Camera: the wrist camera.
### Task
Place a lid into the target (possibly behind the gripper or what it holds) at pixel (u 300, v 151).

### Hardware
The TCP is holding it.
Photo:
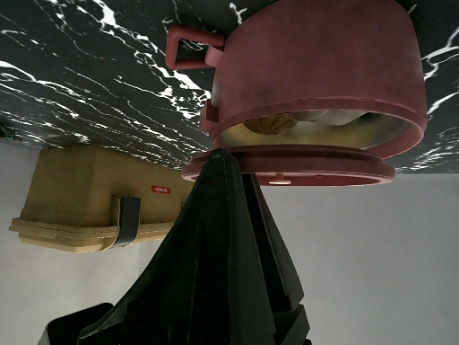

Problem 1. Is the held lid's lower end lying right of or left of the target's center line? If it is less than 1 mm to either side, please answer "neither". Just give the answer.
left
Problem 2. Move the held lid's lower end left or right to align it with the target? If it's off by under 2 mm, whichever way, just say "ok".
right
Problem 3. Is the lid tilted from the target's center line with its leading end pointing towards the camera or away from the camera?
towards
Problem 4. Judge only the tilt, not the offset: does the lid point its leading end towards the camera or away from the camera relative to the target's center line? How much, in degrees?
4 deg towards
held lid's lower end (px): (276, 164)
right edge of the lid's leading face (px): (374, 163)
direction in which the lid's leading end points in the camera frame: [0.03, -0.99, 0.10]
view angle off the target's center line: 74 deg
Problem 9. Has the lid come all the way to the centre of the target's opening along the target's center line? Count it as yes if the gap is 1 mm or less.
no
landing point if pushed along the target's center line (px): (276, 150)
